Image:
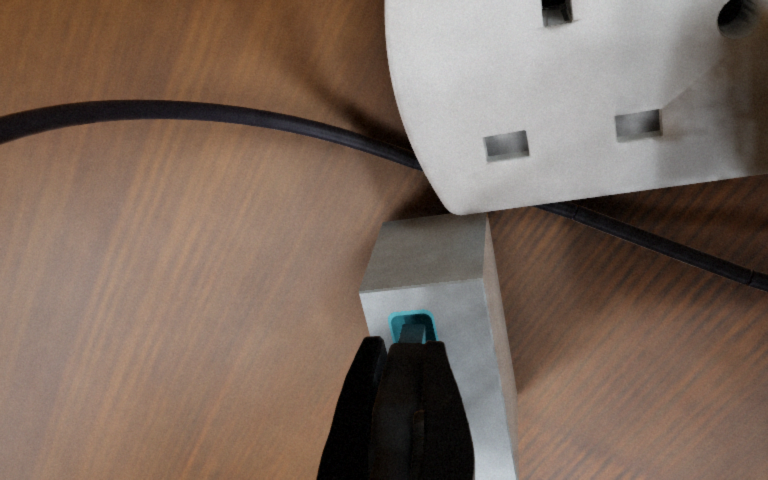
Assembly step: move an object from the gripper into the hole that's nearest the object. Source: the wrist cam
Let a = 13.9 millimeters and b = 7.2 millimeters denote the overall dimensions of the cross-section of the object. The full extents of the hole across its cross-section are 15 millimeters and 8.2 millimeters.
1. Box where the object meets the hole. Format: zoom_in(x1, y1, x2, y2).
zoom_in(300, 230, 550, 480)
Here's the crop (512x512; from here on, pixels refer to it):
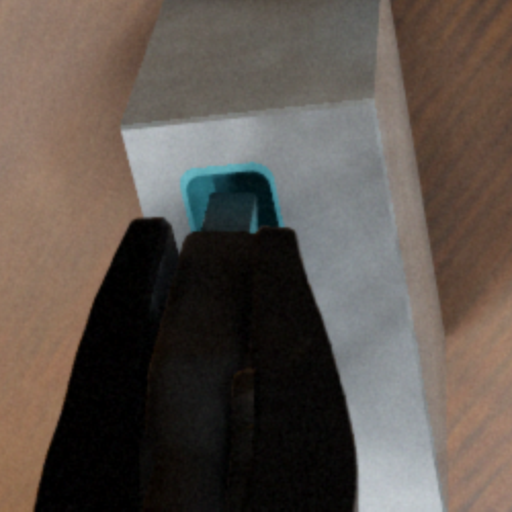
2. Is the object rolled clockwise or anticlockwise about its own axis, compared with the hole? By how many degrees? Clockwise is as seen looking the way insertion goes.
8.6 degrees clockwise
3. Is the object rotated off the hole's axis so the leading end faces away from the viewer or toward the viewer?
Away
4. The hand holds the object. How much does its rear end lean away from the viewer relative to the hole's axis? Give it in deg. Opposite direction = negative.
-11.2
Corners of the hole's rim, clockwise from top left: [182, 177], [266, 169], [294, 296], [213, 303]
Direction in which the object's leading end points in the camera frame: [0.12, -0.28, 0.95]
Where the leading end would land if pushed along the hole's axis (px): [237, 237]
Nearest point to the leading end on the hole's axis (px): [236, 251]
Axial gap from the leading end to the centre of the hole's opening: 2.3 mm
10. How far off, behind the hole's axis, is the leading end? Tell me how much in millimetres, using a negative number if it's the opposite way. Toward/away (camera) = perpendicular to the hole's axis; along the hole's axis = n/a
0.0
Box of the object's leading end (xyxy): [209, 192, 258, 308]
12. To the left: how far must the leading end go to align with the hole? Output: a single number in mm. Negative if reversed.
-0.2
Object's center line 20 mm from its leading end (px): [214, 354]
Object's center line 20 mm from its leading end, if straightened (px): [207, 392]
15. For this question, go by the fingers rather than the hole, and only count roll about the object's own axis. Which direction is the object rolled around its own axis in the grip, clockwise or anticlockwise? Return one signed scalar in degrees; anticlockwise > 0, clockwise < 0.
1.1
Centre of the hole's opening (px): [239, 237]
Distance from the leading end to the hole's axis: 0.2 mm
